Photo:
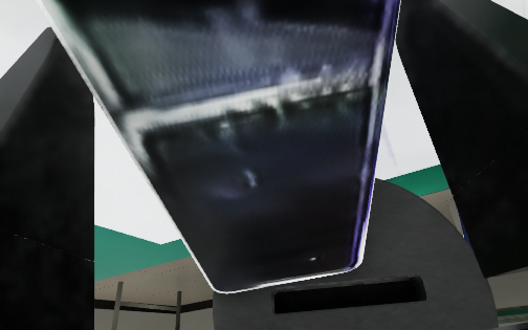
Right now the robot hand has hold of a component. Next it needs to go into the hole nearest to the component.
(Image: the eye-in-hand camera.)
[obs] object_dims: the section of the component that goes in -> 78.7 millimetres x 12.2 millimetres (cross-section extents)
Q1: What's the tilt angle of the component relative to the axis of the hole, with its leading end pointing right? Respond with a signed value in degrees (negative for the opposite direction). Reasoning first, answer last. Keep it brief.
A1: Leading end at [286, 273]
50 mm back along its center line: [276, 221]
If it were straight, that would be at [279, 247]
The difference has a component of 2.7 px left
At about 2.38 px/mm, that's 2.7 / 2.38 = 1.1 mm
Its rear end leans asin(1.1 / 50) = 1° that way, so its leading end points right
Answer: 1
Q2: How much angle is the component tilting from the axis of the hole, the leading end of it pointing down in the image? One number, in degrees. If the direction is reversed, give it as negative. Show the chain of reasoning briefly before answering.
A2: Leading end at [286, 273]
50 mm back along its center line: [276, 221]
If it were straight, that would be at [279, 247]
The difference has a component of 27.4 px up in the image
At about 2.32 px/mm, that's 27.4 / 2.32 = 11.8 mm
Its rear end leans asin(11.8 / 50) = 14° that way, so its leading end points down in the image
Answer: 14
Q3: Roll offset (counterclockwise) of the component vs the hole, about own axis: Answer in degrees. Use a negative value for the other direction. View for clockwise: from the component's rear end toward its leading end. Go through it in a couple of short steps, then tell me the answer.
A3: Across its leading end, its midline runs from [224, 284] to [349, 261]
Matched to the hole, that would run from [224, 279] to [351, 266]
So it's rolled about 5° counterclockwise
Answer: 5
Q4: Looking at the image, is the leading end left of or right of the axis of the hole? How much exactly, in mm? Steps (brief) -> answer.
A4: Leading end at [286, 273], hole at [346, 293]
Gap along the axis ≈ 4.8 mm
Pushed straight in, it lands at [287, 275]
Its miss has a component of 57.8 px left
Scale that way ≈ 1.88 px/mm
Offset = 57.8 / 1.88 = 30.7 mm
Answer: left, 30.7 mm
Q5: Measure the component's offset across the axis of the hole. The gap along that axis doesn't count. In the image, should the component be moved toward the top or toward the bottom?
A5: Bottom
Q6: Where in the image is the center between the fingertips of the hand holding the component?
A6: [226, 13]
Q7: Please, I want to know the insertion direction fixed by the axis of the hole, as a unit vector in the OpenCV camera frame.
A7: [0.12, 0.48, 0.87]
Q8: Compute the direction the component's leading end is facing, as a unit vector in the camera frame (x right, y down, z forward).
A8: [0.14, 0.68, 0.72]
